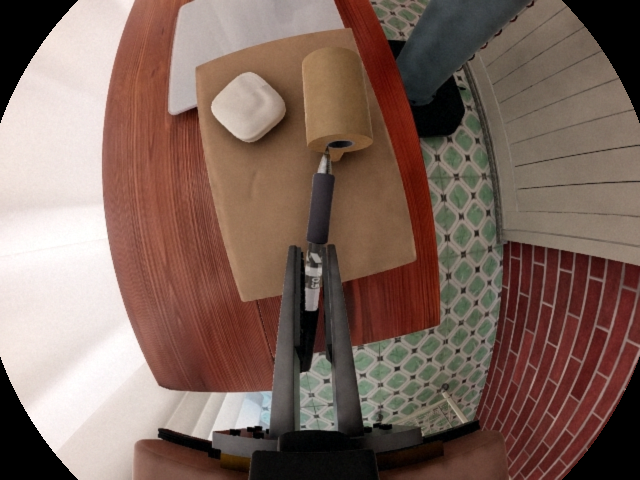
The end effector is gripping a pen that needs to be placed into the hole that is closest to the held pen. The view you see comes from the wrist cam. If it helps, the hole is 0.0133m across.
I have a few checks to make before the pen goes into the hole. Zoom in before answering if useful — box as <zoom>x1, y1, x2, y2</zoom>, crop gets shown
<zoom>300, 120, 400, 220</zoom>
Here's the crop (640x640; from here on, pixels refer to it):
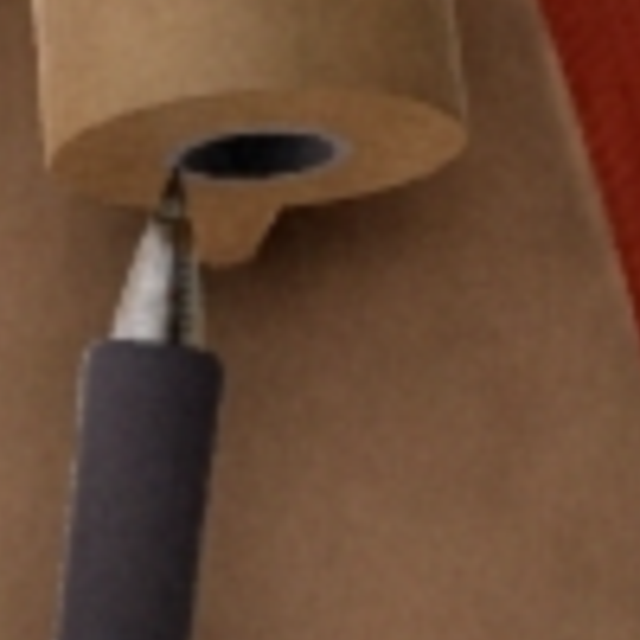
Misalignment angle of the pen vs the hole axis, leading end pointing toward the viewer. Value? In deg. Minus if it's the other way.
3
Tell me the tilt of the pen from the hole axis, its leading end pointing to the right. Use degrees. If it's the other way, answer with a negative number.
11
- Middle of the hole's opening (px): [258, 156]
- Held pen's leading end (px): [177, 164]
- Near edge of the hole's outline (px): [258, 133]
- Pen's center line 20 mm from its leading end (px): [151, 394]
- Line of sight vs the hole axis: 73°
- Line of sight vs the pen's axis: 77°
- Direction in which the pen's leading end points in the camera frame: [0.11, -0.98, -0.18]
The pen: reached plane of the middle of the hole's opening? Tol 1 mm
Yes
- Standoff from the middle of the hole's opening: 1 mm
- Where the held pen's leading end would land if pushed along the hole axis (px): [177, 157]
